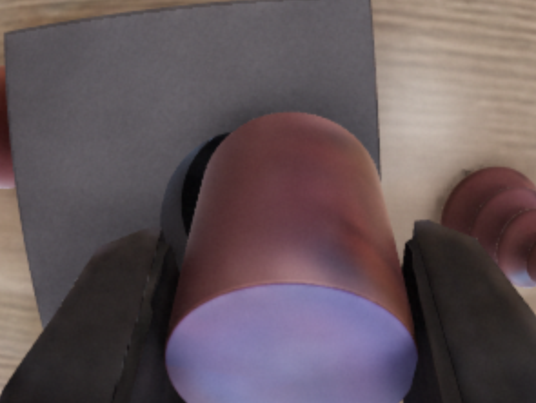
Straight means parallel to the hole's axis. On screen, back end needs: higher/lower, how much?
Higher, 26°

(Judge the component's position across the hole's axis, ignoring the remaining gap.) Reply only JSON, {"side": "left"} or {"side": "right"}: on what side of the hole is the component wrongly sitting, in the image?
{"side": "right"}

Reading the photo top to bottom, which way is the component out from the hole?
Toward the top

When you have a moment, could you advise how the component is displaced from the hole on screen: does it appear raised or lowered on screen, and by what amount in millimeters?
Raised, 9.7 mm

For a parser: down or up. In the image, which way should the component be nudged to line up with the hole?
down
